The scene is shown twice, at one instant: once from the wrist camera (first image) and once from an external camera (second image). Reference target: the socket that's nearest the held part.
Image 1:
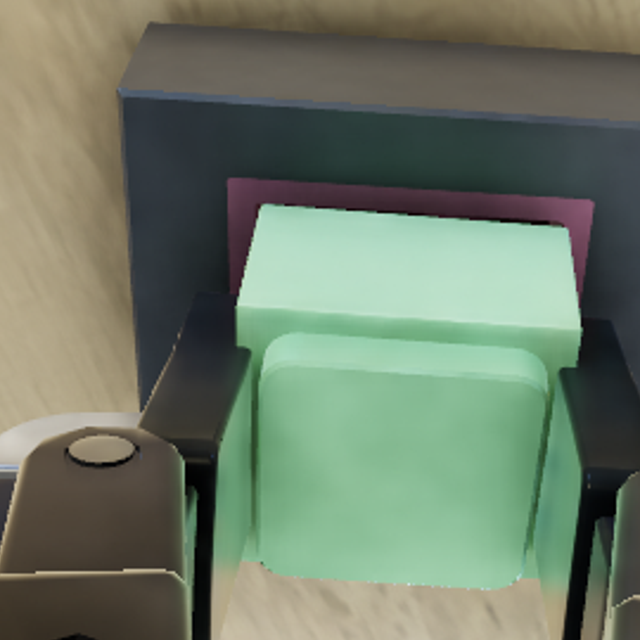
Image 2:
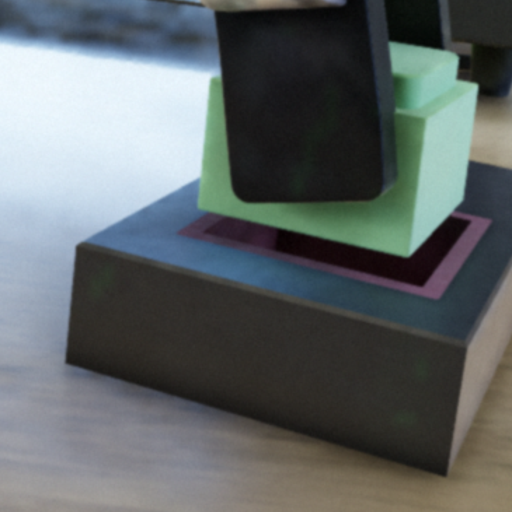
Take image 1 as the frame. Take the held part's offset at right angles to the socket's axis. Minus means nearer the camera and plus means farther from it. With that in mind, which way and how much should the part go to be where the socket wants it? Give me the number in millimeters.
+2 mm

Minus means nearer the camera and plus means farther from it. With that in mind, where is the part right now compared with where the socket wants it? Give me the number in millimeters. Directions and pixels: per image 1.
-2 mm
